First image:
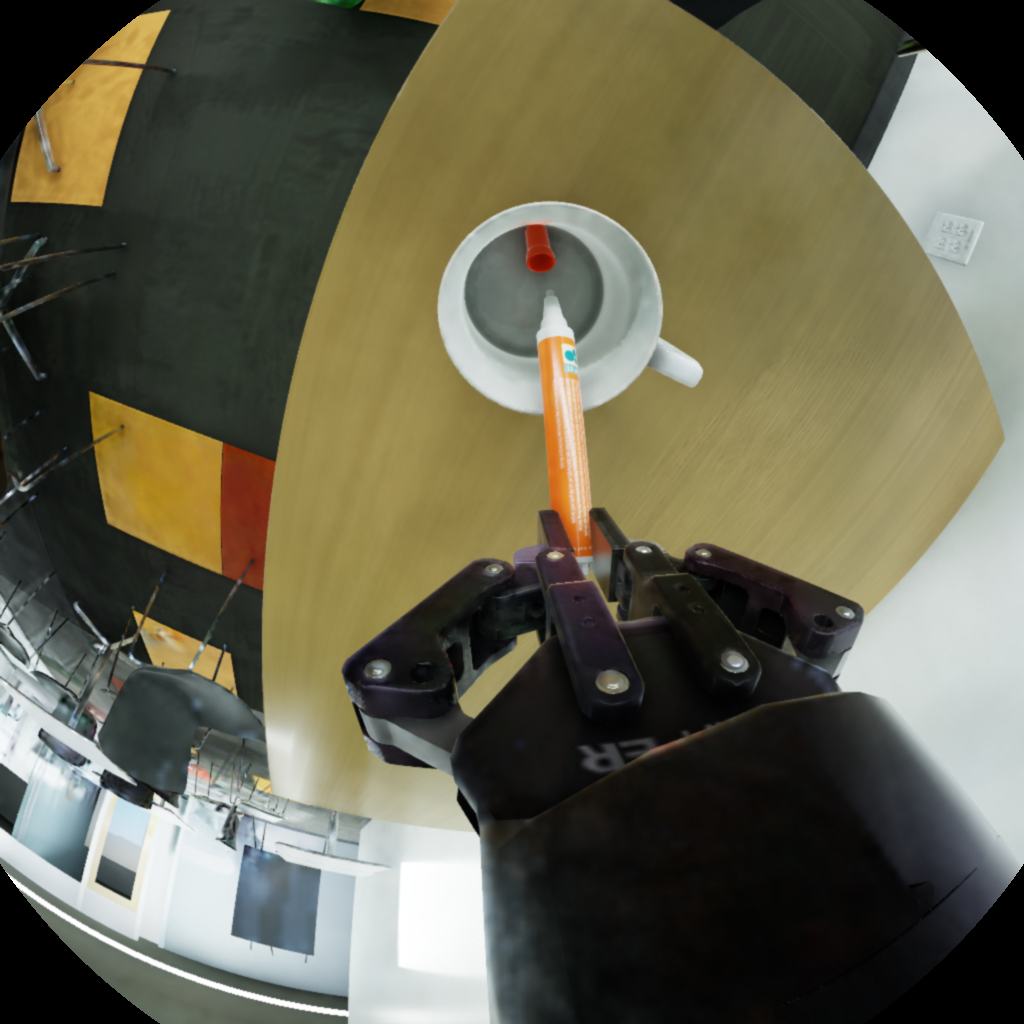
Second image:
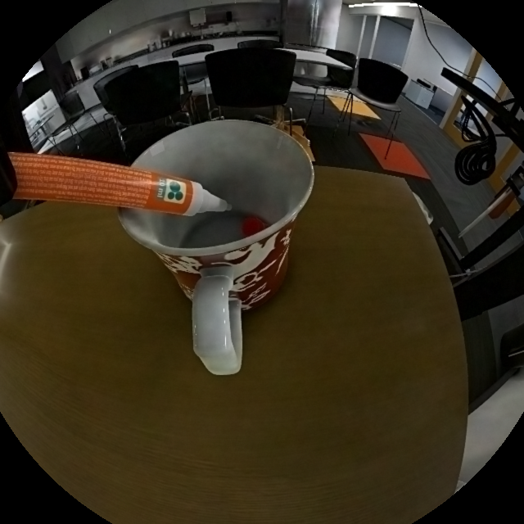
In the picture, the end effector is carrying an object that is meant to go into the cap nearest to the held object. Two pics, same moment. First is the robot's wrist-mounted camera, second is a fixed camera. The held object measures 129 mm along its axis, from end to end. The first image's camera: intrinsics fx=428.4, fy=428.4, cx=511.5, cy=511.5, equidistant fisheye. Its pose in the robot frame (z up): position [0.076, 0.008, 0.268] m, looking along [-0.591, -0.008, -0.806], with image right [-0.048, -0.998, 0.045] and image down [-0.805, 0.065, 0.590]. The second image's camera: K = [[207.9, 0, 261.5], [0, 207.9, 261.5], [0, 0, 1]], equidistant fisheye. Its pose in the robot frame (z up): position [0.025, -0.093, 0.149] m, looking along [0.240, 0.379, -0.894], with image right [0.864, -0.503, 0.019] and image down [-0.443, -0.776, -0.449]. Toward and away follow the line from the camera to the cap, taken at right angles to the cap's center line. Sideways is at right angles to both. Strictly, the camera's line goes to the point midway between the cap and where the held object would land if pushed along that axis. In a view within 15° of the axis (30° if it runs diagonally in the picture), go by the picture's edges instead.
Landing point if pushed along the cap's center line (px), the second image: (259, 219)
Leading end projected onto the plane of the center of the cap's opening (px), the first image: (543, 250)
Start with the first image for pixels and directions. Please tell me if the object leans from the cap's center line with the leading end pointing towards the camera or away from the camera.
Towards
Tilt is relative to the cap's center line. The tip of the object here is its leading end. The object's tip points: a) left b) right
b
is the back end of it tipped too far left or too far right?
left
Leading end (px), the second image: (230, 207)
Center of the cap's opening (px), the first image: (541, 262)
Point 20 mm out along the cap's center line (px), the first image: (545, 288)
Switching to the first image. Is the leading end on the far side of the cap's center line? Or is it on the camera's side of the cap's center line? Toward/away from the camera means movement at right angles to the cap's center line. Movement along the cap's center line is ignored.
Camera's side
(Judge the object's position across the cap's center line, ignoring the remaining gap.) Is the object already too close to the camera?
Yes
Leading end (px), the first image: (549, 290)
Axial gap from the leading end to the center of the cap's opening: 29.6 mm
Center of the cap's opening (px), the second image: (250, 227)
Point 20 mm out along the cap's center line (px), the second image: (231, 221)
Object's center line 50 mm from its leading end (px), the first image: (560, 385)
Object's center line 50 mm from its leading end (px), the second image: (145, 190)
